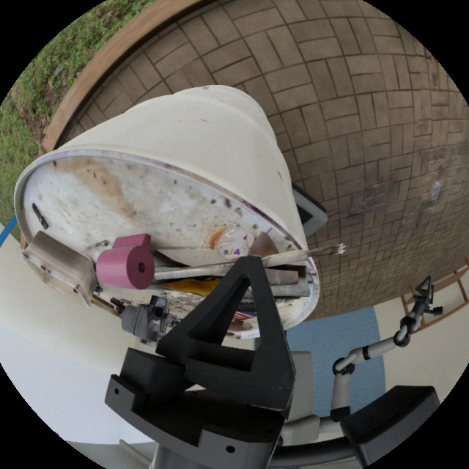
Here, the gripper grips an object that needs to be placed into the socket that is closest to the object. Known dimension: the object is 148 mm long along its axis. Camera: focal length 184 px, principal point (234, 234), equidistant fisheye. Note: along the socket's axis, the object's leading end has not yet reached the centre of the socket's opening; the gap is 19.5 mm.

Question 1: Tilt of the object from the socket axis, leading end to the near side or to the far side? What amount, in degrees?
1° to the far side
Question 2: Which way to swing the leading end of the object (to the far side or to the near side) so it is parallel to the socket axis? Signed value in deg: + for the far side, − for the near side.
-1
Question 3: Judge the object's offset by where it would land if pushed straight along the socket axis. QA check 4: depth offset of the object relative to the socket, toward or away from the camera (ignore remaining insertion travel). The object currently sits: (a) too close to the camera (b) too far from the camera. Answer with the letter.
a
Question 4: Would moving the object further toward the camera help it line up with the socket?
No
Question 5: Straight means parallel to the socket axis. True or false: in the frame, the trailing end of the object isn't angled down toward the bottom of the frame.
True
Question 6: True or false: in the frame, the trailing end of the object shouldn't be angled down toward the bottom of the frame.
False
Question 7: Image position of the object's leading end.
(155, 275)
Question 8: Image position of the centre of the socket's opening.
(141, 267)
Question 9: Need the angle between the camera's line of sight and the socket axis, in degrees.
47
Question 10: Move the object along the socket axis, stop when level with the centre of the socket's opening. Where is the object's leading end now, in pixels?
(139, 275)
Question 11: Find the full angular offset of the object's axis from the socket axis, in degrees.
3
